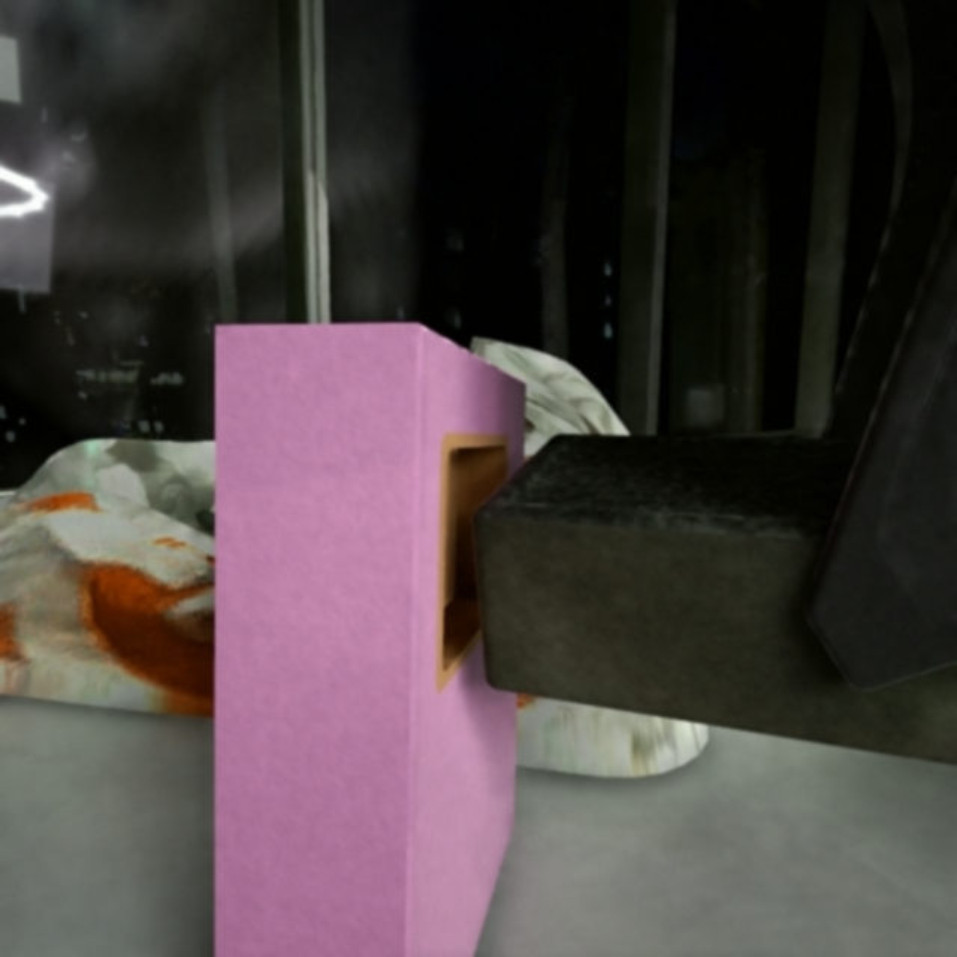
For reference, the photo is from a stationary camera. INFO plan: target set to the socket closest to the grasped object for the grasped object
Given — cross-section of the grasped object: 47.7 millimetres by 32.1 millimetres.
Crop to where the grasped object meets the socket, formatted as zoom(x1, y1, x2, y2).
zoom(380, 320, 930, 870)
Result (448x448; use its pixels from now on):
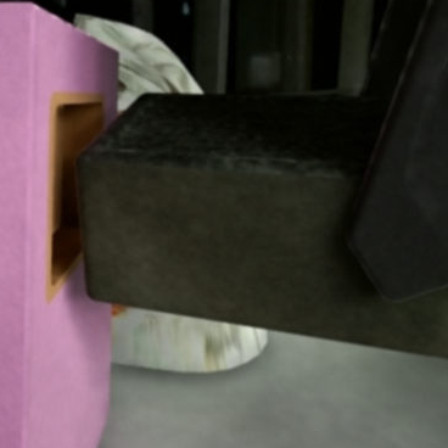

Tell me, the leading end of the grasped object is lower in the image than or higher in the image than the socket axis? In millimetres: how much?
1 mm lower

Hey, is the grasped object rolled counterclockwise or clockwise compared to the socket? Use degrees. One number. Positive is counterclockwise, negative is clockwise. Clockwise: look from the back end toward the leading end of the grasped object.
15

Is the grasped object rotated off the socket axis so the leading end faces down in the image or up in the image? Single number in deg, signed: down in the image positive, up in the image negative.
-1

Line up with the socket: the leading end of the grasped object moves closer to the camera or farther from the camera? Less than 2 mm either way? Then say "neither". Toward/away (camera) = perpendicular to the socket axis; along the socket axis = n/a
neither

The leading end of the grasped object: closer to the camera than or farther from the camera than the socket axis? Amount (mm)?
0 mm

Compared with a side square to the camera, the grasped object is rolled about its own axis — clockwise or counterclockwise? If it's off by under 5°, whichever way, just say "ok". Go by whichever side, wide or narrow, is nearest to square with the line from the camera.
Counterclockwise

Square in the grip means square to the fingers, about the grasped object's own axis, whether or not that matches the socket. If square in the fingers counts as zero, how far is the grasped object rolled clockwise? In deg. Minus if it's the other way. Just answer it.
-11

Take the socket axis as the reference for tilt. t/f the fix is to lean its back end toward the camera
false

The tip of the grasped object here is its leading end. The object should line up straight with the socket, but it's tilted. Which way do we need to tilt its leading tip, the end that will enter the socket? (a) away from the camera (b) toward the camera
b
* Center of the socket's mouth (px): (81, 179)
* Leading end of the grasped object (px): (114, 183)
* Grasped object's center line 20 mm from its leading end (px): (203, 191)
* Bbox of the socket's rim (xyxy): [50, 102, 103, 290]
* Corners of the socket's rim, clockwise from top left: (54, 104), (103, 102), (99, 228), (50, 290)
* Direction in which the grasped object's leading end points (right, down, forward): [-0.93, -0.04, 0.37]
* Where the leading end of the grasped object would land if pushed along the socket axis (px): (81, 181)
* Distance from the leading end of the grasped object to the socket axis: 1 mm
